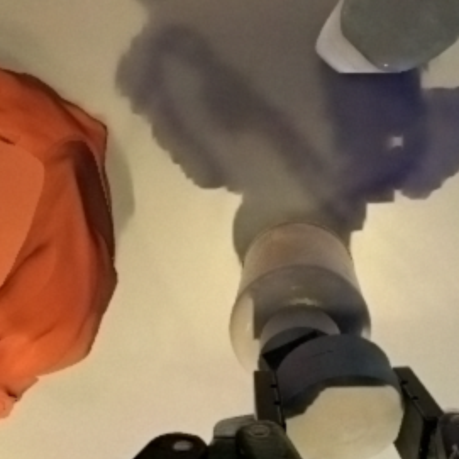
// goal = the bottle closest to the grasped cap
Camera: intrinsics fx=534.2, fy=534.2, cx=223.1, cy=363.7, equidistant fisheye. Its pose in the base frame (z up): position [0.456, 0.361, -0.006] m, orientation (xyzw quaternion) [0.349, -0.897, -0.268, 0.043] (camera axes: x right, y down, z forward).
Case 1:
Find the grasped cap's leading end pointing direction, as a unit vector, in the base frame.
[0.18, -0.06, -0.98]

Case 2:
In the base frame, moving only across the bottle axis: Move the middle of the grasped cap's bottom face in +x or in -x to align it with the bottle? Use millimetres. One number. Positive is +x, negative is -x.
3.3

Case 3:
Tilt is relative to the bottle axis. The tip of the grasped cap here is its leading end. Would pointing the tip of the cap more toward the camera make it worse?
Yes

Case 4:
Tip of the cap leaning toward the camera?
Yes

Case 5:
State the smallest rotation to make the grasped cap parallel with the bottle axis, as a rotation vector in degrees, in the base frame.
[3, 10, 0]

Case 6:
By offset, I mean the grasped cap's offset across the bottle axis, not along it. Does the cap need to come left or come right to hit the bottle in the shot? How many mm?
Left, 10.4 mm

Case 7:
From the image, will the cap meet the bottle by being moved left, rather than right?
Yes

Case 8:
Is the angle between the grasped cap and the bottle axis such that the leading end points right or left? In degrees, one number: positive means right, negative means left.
-4

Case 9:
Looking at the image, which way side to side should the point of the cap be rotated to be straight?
Right

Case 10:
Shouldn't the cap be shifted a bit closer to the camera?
No

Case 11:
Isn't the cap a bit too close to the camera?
Yes

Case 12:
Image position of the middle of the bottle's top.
(301, 365)

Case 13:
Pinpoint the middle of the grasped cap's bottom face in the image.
(333, 382)

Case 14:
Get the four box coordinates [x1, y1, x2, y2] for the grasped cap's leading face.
[274, 334, 391, 423]

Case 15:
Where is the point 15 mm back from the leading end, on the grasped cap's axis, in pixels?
(340, 415)

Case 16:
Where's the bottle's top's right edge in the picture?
(345, 362)

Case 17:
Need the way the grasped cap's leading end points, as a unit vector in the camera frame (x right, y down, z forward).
[0.01, -0.64, 0.77]

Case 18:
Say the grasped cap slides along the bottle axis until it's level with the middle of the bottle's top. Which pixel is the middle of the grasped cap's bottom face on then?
(329, 352)
